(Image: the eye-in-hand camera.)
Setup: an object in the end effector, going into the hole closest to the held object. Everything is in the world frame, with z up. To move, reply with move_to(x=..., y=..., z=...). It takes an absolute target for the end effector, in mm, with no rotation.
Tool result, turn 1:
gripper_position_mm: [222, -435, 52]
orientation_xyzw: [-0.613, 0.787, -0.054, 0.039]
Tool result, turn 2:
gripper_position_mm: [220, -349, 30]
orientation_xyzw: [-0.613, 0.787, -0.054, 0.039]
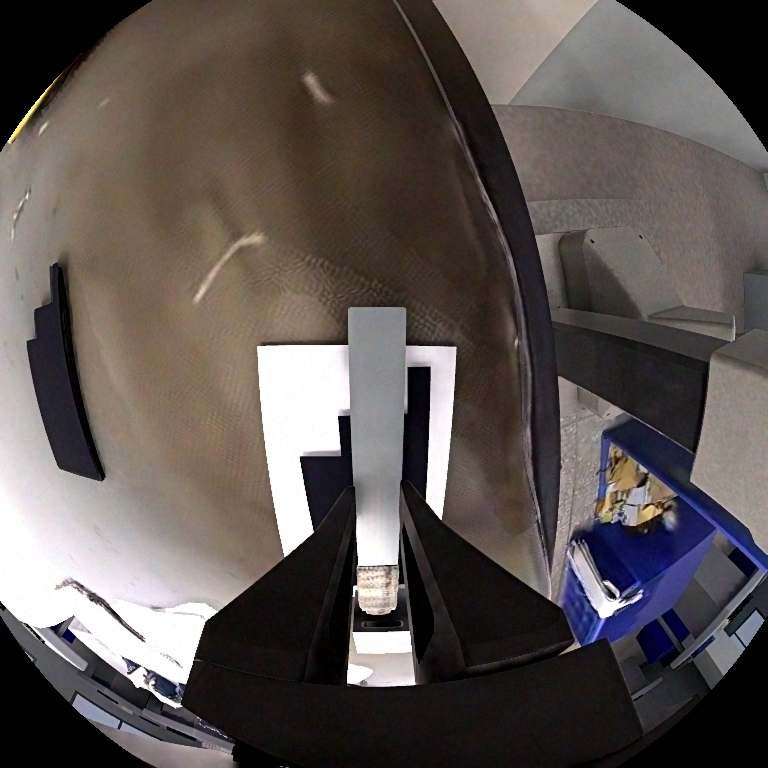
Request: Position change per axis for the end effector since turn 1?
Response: [-2, 86, -22]
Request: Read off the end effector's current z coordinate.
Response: 30 mm
